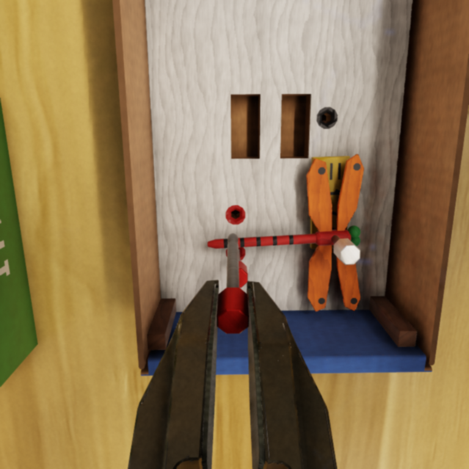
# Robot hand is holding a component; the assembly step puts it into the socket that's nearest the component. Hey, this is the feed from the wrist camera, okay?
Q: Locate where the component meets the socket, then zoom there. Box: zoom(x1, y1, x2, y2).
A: zoom(180, 160, 300, 280)
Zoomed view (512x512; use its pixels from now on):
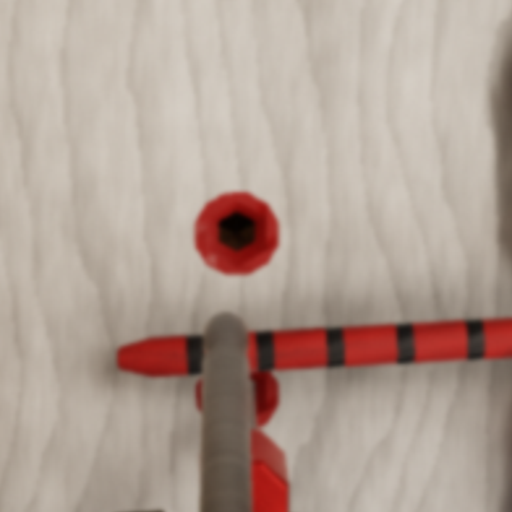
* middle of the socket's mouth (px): x=237, y=234
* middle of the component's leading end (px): x=225, y=318
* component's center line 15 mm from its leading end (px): x=225, y=404
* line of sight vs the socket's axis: 12°
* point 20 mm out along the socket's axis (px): x=240, y=272
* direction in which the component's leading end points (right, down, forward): [0.00, -0.48, 0.88]

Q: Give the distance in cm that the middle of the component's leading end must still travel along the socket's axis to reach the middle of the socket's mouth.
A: Unclear from nearly end-on: about 3.40 to 5.60 cm. A side view would help.
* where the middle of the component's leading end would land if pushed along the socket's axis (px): x=220, y=209
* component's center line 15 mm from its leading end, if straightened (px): x=228, y=364

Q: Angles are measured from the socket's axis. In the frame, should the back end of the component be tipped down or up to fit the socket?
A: up

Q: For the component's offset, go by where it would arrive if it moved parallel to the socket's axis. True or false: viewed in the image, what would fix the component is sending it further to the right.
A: True

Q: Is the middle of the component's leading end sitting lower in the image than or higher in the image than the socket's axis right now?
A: higher

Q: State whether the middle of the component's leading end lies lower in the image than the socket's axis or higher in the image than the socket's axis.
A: higher
